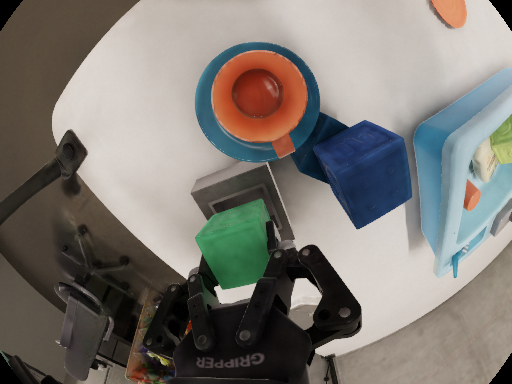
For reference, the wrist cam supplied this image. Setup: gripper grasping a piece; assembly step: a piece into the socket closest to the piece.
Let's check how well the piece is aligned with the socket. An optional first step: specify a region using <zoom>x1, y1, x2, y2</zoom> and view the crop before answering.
<zoom>180, 140, 350, 310</zoom>
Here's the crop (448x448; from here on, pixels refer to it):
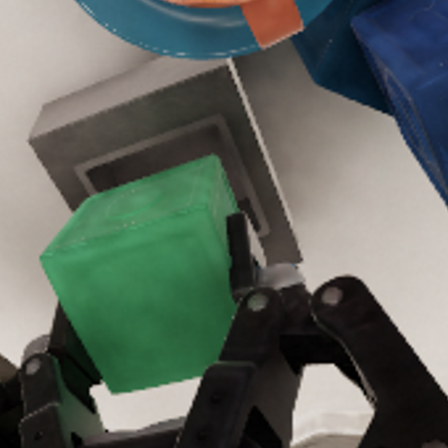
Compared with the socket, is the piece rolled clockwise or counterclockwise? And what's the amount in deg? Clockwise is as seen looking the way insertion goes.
0°
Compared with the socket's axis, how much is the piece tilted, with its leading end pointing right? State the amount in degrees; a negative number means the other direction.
8
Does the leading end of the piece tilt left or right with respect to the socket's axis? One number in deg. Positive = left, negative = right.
-8
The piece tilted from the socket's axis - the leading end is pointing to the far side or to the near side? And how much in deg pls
17° to the far side
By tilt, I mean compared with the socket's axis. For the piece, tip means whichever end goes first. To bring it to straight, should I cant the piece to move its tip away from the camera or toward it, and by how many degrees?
Tip toward the camera, 17°
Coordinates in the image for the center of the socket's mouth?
(176, 202)
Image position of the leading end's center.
(175, 239)
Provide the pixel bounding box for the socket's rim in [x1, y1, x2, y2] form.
[83, 122, 262, 267]
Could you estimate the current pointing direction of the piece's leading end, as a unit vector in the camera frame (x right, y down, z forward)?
[0.09, -0.22, 0.97]
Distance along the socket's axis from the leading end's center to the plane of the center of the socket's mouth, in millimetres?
22 mm
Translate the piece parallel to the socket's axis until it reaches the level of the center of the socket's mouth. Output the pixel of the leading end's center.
(175, 204)
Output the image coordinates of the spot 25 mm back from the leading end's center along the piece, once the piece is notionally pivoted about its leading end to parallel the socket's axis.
(176, 286)
